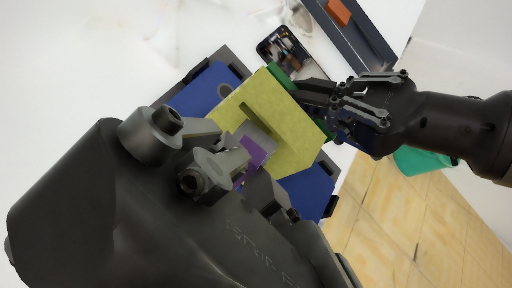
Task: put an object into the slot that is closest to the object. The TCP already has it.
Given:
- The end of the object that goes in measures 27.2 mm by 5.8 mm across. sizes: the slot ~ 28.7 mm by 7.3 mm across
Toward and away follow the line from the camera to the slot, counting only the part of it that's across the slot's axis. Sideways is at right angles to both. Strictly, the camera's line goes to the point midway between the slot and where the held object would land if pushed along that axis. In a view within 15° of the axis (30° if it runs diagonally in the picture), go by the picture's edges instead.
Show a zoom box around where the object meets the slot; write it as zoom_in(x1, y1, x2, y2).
zoom_in(220, 80, 320, 180)
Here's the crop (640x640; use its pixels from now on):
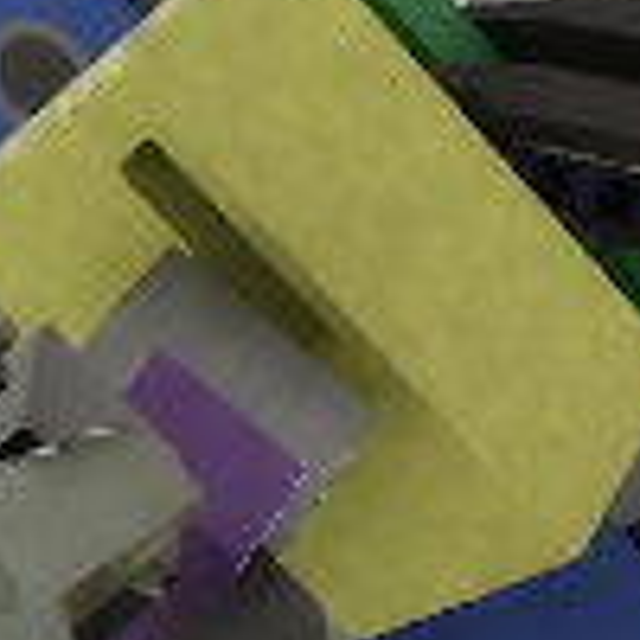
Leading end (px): [265, 339]
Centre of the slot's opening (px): [229, 255]
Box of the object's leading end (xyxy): [151, 238, 382, 437]
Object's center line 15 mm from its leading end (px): [195, 430]
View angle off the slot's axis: 49.0 deg
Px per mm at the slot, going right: 10.0
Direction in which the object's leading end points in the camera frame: [0.47, -0.61, 0.64]
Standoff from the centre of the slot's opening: 2.1 mm
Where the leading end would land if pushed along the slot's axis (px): [275, 326]
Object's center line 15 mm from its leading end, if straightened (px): [193, 433]
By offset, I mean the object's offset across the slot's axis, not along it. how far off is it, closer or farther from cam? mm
farther, 4.2 mm
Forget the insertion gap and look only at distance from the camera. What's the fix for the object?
Move it toward the camera.
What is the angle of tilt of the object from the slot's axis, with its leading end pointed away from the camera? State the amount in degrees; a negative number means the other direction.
2.1
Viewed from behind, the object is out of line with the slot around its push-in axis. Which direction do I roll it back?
Clockwise
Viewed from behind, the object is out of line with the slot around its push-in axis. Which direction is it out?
Counterclockwise
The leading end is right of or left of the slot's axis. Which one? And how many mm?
Right, 8.1 mm
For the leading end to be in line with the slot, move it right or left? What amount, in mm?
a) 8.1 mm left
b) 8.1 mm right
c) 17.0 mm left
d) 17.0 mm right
a
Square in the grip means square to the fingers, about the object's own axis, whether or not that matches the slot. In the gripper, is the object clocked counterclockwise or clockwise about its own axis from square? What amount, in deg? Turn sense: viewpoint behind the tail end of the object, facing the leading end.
Counterclockwise, 11.8 deg
